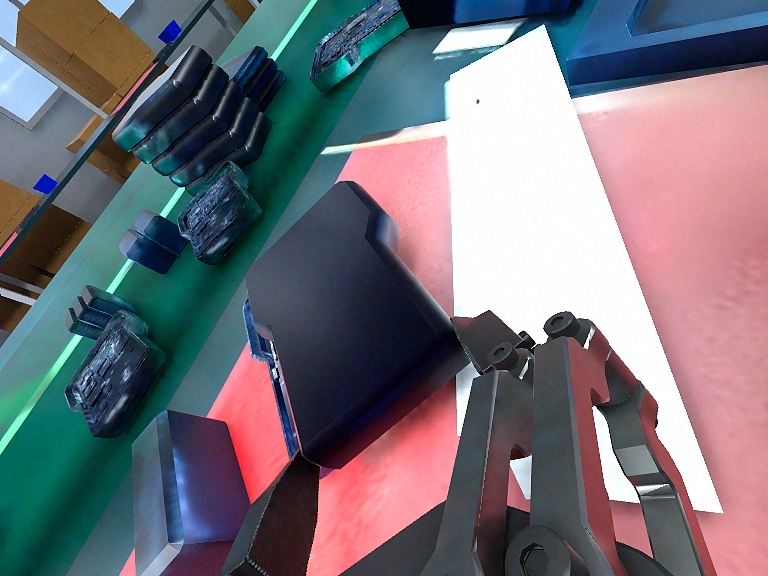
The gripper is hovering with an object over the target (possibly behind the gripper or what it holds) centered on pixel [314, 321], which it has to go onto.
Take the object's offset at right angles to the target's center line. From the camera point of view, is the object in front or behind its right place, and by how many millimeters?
In front, 19 mm
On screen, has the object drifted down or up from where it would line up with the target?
Up
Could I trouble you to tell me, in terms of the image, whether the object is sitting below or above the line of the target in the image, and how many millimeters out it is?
Above, 17 mm
